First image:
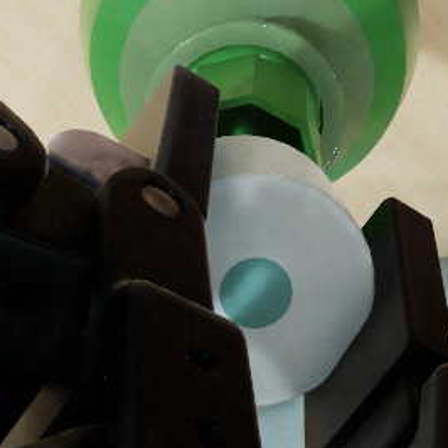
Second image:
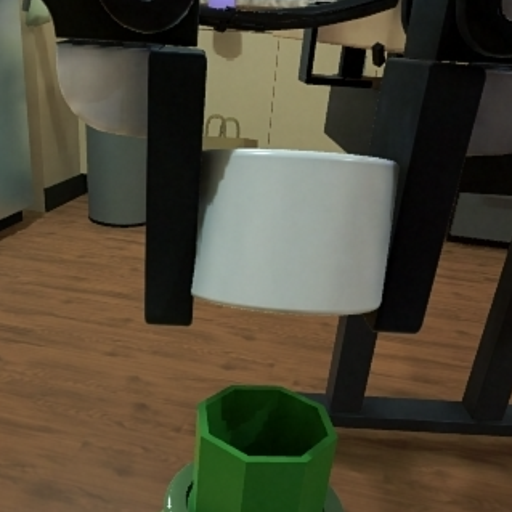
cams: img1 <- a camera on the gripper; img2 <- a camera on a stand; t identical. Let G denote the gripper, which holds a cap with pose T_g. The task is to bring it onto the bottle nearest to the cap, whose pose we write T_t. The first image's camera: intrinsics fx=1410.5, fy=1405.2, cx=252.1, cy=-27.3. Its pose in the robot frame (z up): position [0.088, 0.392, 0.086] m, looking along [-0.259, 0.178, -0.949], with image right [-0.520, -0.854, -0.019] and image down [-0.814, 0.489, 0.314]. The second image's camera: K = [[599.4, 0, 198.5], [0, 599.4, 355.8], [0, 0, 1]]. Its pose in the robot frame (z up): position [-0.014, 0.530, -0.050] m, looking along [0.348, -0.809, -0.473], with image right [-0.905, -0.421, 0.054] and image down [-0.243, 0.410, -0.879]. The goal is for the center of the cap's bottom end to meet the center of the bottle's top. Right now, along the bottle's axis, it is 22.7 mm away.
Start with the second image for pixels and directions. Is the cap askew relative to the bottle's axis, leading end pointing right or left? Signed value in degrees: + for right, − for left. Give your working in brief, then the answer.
Leading end at (280, 297)
20 mm back along its center line: (293, 162)
If it were straight, that would be at (297, 164)
The difference has a component of 4.4 px left
At about 7.06 px/mm, that's 4.4 / 7.06 = 0.6 mm
Its back end leans asin(0.6 / 20) = 2° that way, so its leading end points right
So: 2

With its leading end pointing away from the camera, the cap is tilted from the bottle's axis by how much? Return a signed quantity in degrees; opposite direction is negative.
-13

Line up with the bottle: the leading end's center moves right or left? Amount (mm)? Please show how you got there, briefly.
Leading end at (280, 297), bottle at (265, 420)
Gap along the axis ≈ 22.7 mm
Pushed straight on, it lands at (265, 419)
Its miss has a component of 0.4 px left
Scale that way ≈ 5.83 px/mm
Offset = 0.4 / 5.83 = 0.1 mm
So: Right, 0.1 mm

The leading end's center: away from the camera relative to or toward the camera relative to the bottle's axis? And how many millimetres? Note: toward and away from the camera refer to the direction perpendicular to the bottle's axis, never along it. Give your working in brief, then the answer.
The second image: leading end at (280, 297), bottle at (265, 420)
The first image: leading end at (238, 240), bottle at (241, 168)
Let g be the gap along the axis, d the offset away from the second image's camera, and s the offset to the right in the second image
s ≈ -0.1 mm
In the second image it looks 19.1 mm out along the axis: 0.83 g + 0.55 d = 19.1
In the first image it looks 9.8 mm out along the axis: 0.44 g - 0.69 d + 0.58 s = 9.8
Solving: g = 22.8 mm, d = 0.3 mm
So: Away, 0.3 mm
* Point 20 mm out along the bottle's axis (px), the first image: (237, 232)
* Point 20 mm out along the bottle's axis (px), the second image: (278, 314)
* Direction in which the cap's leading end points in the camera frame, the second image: [-0.06, 0.96, 0.26]
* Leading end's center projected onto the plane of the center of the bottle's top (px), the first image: (242, 166)

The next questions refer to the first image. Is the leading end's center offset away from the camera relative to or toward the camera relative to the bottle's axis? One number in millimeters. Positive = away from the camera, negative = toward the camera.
-0.3

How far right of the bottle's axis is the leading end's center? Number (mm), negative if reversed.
0.1
